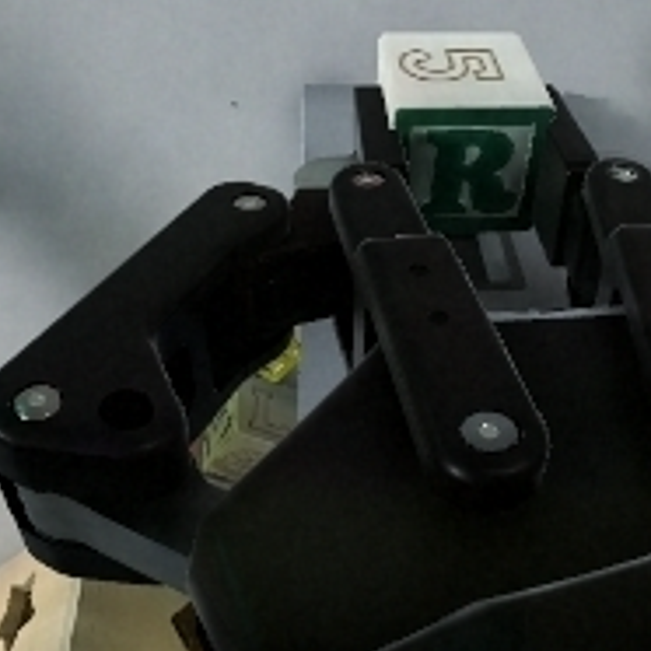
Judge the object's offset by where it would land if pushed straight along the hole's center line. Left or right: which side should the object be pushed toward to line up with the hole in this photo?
left
